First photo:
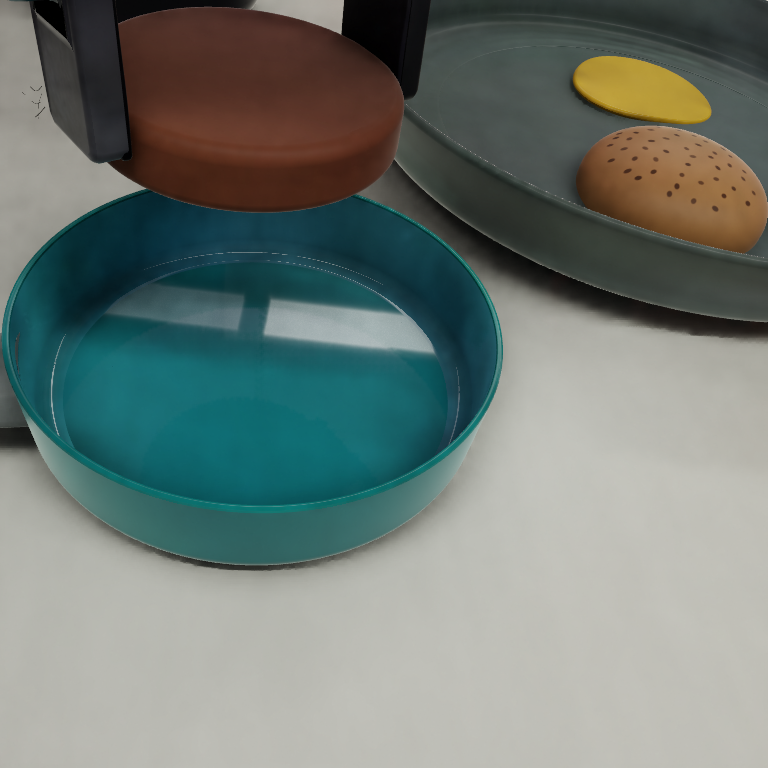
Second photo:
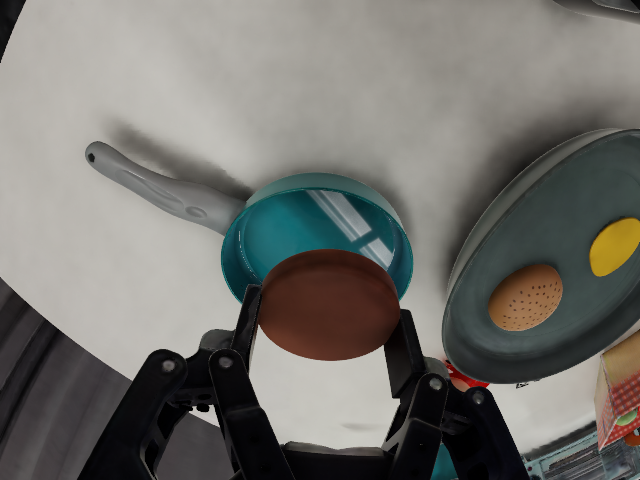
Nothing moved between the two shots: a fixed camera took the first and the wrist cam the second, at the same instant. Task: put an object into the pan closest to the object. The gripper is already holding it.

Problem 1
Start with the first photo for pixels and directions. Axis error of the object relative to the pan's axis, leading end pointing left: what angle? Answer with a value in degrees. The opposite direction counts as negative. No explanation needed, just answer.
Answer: 0
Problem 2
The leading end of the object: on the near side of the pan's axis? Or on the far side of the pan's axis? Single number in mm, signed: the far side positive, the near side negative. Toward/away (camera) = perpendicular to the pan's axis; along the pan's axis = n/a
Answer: 17.2
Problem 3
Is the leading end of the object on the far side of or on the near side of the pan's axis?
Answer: far side
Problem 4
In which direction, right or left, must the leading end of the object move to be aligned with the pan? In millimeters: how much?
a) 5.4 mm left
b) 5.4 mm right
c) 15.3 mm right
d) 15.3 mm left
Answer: b
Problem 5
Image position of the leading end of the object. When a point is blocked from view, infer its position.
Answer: [246, 130]
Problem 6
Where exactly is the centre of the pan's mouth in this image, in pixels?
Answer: [266, 307]
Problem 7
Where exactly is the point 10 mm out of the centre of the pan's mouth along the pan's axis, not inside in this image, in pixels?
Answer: [267, 274]
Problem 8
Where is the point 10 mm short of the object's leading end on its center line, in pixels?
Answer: [247, 85]
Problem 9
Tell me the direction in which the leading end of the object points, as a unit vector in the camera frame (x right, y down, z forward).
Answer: [-0.15, 0.68, 0.72]
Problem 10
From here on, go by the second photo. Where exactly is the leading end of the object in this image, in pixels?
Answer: [329, 301]
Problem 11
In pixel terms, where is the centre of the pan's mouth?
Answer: [315, 275]
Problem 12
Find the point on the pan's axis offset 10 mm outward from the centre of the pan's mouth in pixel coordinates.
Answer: [315, 287]
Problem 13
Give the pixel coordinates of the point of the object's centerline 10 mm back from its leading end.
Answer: [329, 317]
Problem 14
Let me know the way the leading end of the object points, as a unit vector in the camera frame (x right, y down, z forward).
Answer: [0.04, -0.59, 0.80]
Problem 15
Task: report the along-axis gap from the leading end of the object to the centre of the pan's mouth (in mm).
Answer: 35.2
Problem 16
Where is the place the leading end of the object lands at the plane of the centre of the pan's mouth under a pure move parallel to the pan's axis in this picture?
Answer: [330, 254]
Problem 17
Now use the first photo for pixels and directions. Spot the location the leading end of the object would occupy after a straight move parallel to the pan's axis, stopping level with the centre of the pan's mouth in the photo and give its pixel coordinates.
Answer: [245, 261]
